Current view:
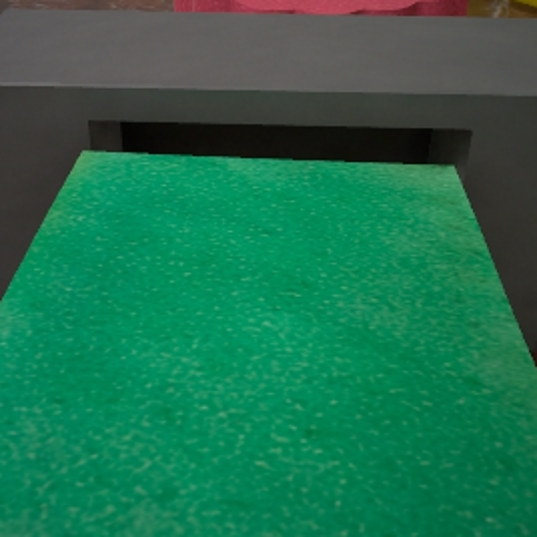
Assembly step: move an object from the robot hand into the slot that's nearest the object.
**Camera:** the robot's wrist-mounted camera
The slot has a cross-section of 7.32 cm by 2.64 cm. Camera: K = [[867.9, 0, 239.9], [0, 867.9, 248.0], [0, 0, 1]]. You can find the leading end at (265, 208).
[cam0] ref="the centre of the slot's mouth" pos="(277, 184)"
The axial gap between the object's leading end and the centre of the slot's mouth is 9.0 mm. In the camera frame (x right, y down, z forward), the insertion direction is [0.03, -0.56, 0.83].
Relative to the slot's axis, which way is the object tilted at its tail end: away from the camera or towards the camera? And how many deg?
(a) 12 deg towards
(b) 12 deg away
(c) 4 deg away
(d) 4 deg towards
d
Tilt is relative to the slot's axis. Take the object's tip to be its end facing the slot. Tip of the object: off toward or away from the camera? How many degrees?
Away, 4°
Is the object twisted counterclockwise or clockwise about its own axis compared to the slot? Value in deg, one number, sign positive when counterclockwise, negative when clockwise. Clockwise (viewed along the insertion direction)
0
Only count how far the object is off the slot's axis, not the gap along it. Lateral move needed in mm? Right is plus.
2.4 mm
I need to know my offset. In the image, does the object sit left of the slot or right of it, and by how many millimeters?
Left of it, 2.4 mm
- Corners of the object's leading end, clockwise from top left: (82, 150), (454, 163), (438, 264), (90, 250)
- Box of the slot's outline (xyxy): [87, 120, 473, 244]
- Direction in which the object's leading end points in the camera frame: [0.05, -0.49, 0.87]
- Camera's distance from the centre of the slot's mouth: 17.3 cm
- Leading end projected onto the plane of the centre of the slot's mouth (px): (265, 185)
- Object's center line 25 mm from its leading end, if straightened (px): (264, 286)
